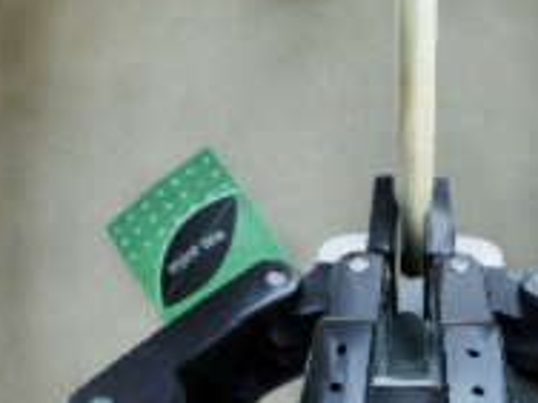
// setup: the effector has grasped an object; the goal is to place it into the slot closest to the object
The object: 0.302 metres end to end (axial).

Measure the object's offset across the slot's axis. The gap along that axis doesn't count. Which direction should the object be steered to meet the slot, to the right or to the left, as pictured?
It should be steered to the left.

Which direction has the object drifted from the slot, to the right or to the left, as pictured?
It has drifted to the right.

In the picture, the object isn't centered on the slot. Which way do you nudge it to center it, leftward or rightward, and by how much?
Leftward, 2.6 mm

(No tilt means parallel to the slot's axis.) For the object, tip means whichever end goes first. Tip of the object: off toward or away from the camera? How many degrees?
Toward, 8°

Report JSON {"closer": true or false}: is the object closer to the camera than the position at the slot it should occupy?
{"closer": false}

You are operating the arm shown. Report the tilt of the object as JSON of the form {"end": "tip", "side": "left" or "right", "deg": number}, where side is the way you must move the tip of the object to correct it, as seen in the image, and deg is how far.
{"end": "tip", "side": "right", "deg": 4}
